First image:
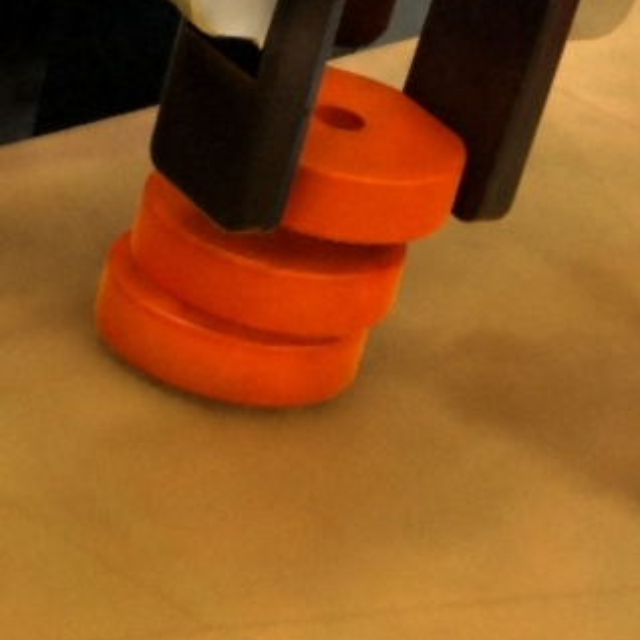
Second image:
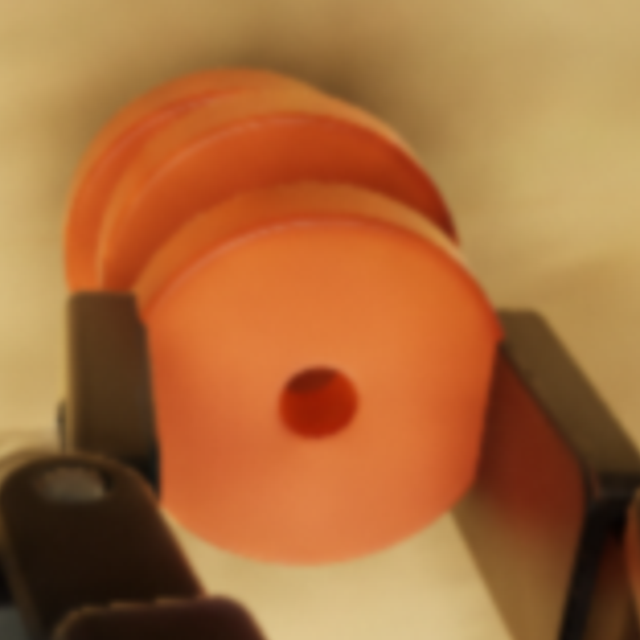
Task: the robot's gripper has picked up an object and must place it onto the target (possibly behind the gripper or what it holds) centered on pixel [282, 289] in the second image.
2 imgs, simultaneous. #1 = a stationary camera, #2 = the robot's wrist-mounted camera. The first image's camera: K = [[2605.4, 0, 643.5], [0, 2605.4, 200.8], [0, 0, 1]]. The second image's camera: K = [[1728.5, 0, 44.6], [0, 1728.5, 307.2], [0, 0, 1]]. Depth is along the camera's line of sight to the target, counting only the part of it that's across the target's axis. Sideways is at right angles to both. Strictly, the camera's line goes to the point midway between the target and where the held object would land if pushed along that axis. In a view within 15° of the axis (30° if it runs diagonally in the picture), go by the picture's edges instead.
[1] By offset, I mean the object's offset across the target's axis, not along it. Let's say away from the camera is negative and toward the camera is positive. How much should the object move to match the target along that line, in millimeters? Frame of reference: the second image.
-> +5 mm
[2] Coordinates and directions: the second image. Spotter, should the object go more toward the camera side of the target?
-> Yes
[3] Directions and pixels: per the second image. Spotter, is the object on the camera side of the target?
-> No
